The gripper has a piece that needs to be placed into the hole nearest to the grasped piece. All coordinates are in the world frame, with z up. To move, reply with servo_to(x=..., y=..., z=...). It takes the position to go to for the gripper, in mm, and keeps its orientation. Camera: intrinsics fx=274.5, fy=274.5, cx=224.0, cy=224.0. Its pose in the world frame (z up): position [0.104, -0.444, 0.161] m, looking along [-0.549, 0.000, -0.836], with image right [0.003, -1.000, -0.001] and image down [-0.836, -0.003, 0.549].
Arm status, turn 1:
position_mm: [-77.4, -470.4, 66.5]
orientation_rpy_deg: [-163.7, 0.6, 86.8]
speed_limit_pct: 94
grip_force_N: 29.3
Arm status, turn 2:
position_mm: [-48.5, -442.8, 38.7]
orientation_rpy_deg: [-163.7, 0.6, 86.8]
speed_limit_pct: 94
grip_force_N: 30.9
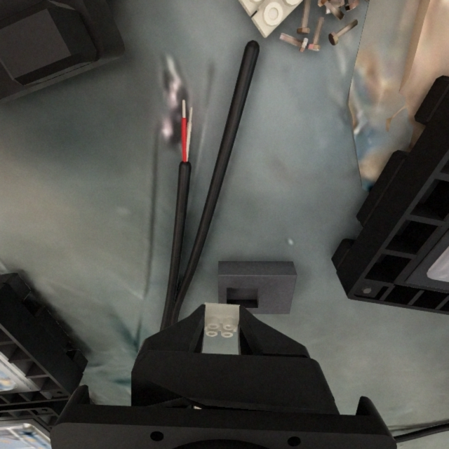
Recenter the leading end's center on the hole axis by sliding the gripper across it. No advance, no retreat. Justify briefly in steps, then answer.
Now at [-48.5, -442.8, 38.7]
Move by [-8.8, -16.7, 0.0]
x: -48.5 - 8.8 = -57.3
y: -442.8 - 16.7 = -459.5
z: 38.7 + 0.0 = 38.7
=> servo_to(x=-57.3, y=-459.5, z=38.7)
